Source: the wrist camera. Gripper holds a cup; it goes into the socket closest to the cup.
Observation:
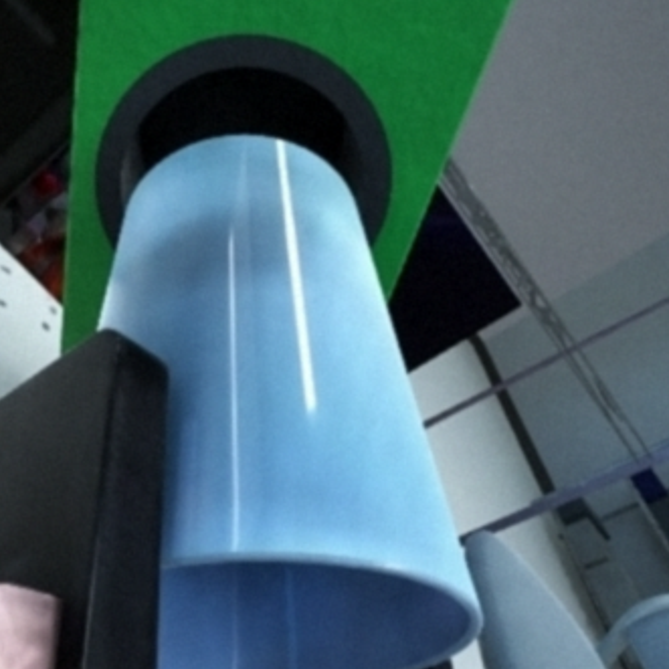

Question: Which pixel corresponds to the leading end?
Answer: (240, 234)
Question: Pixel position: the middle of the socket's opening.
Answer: (242, 197)
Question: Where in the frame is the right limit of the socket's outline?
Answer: (364, 193)
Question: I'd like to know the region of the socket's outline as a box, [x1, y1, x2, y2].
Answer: [121, 67, 364, 301]
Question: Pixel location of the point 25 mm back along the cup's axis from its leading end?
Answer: (243, 352)
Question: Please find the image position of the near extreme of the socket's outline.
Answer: (239, 66)
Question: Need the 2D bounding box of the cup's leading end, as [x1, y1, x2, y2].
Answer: [123, 130, 357, 313]
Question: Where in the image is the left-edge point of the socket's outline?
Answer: (122, 202)
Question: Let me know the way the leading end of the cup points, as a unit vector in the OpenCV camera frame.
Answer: [0.00, -0.82, 0.58]
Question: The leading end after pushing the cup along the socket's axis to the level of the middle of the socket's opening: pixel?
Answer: (239, 194)
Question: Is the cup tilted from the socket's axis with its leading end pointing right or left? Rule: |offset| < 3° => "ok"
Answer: ok
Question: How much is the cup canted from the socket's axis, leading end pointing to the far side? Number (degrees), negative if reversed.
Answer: -15
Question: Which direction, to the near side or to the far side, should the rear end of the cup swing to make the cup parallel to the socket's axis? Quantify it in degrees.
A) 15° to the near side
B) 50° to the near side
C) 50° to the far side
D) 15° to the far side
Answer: A
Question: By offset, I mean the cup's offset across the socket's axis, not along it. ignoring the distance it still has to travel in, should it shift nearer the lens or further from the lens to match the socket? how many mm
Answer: further from the lens, 0.7 mm
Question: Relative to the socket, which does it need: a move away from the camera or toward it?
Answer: away
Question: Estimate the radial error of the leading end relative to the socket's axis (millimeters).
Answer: 0.9 mm
